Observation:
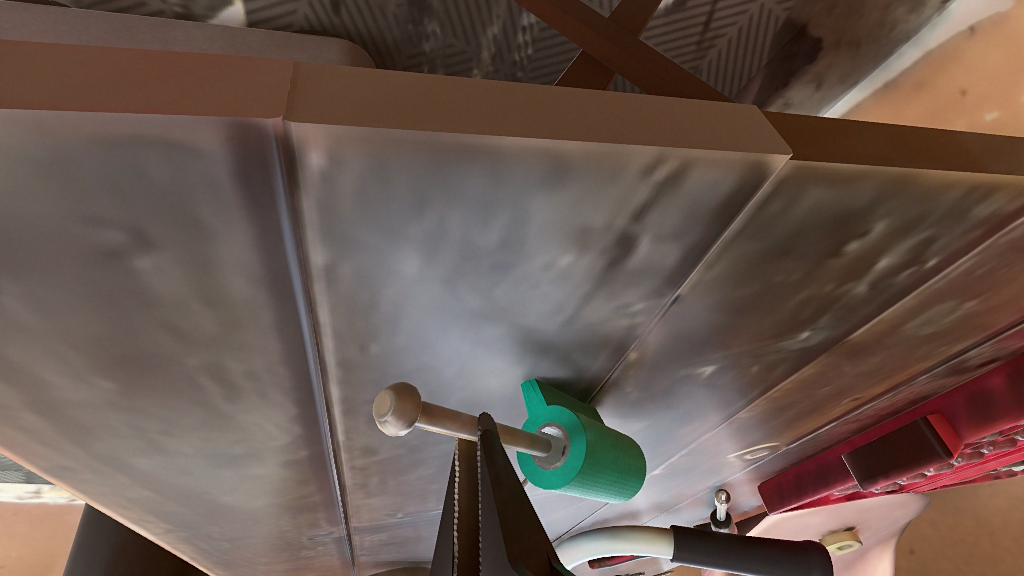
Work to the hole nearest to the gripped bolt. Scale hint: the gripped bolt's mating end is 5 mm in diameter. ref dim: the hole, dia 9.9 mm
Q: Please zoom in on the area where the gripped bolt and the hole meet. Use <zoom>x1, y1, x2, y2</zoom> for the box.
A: <zoom>490, 410, 590, 510</zoom>
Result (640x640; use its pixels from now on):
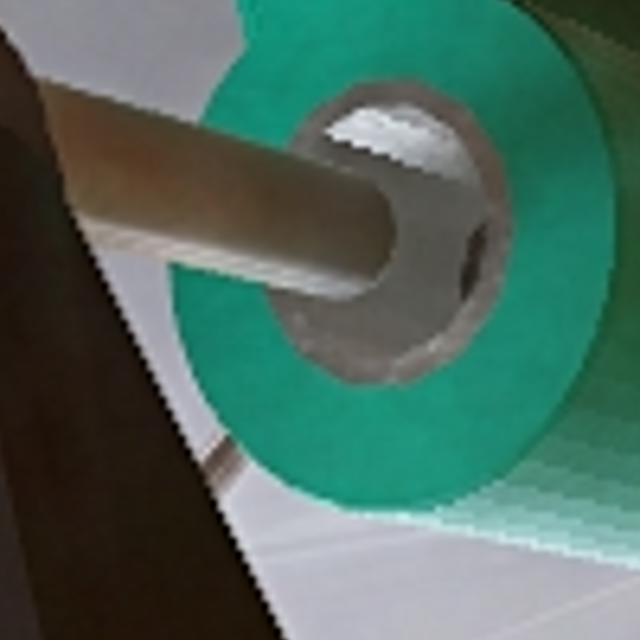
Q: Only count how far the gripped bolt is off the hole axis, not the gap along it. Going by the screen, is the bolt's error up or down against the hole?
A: The error is down on the screen.
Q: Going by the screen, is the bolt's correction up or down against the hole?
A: The correction is up on the screen.
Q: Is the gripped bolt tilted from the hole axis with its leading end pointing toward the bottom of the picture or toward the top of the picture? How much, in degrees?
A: Up, 1°
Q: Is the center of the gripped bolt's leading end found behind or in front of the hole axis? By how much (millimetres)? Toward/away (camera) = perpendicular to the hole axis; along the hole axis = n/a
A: 0.0 mm
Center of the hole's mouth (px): (382, 229)
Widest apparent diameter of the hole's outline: 251 px
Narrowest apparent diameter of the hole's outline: 205 px
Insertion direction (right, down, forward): [0.57, 0.40, 0.72]
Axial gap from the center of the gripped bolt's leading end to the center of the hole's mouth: 2.3 mm
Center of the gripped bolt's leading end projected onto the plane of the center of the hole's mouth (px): (378, 244)
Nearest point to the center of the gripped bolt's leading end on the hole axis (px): (352, 219)
